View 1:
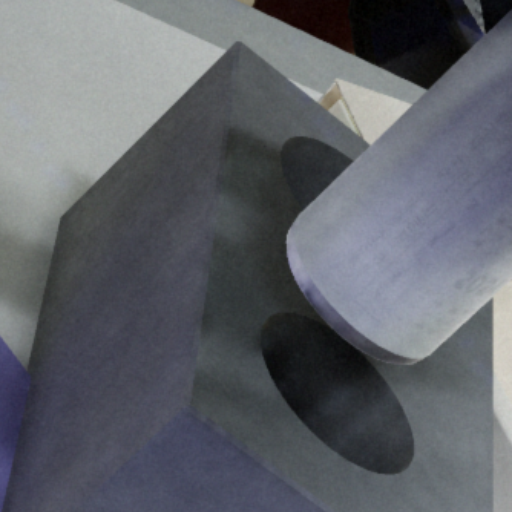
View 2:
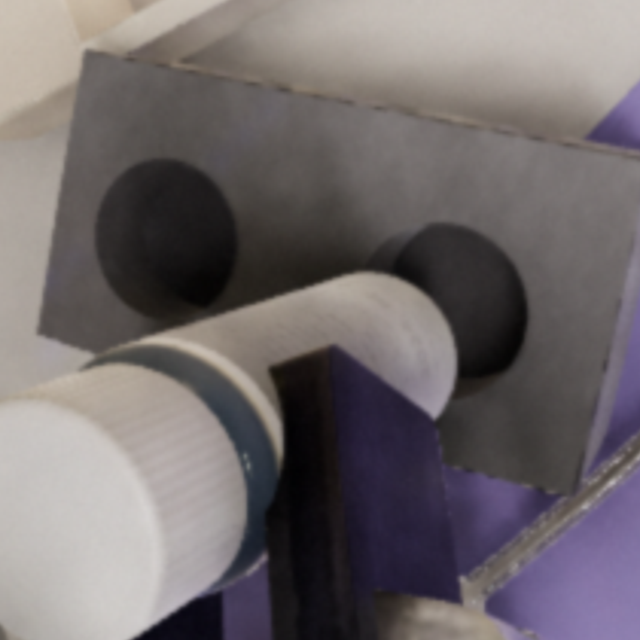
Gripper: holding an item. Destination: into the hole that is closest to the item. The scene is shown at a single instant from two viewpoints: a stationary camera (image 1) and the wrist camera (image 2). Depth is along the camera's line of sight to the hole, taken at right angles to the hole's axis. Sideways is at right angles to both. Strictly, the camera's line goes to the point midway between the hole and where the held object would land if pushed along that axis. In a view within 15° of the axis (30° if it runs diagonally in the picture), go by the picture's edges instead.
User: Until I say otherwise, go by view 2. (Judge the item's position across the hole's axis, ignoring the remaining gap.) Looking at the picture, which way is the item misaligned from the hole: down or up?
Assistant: Down
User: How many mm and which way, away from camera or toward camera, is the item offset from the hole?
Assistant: 7.9 mm away from the camera.
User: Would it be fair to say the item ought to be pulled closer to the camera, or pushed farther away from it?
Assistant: pulled
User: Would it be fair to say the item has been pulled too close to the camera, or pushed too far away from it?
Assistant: pushed
